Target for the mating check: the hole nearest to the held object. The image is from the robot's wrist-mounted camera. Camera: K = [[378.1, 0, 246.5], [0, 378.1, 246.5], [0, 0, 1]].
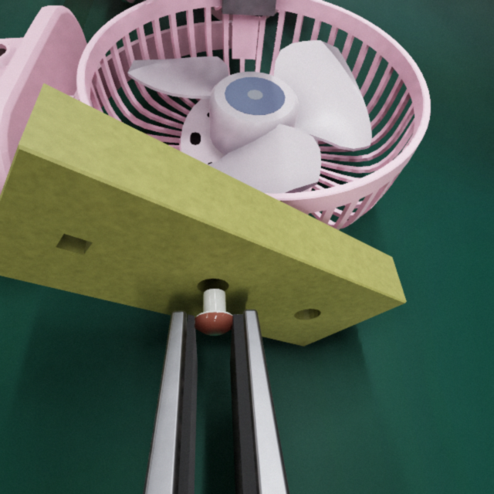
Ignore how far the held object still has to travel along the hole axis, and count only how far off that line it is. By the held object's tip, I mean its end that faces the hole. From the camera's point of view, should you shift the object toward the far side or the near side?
The far side
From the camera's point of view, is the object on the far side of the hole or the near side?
The near side
